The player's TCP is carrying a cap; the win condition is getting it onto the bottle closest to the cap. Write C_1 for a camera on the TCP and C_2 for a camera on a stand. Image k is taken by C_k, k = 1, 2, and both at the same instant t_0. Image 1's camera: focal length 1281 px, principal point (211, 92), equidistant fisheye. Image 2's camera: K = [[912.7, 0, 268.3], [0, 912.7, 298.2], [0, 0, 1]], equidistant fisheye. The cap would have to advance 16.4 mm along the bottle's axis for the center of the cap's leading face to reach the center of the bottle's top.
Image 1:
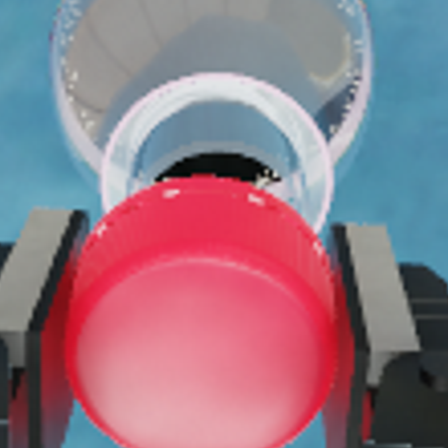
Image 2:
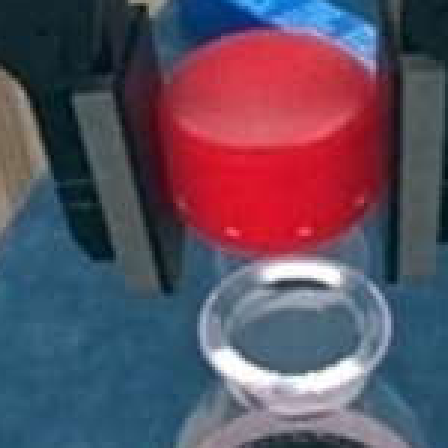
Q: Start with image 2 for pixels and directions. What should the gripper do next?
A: Tilt the cap's rear end 4 deg away from the viewer, pivoting on its leading end. Shift the cap 1.9 mm to the right and 1.4 mm away from the viewer. Then slide it straight on.
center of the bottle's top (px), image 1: (218, 229)
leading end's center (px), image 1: (203, 292)
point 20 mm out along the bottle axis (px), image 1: (220, 294)
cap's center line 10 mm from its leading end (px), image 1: (201, 335)
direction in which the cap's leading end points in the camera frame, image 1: [0.02, -0.35, 0.94]
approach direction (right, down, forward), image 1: [-0.01, -0.28, 0.96]
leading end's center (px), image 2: (275, 177)
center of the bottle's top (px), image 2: (292, 251)
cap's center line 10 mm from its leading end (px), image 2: (270, 124)
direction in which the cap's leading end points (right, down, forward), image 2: [0.07, 0.64, 0.77]
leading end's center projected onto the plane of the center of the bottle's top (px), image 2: (280, 258)
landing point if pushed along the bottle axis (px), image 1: (203, 239)
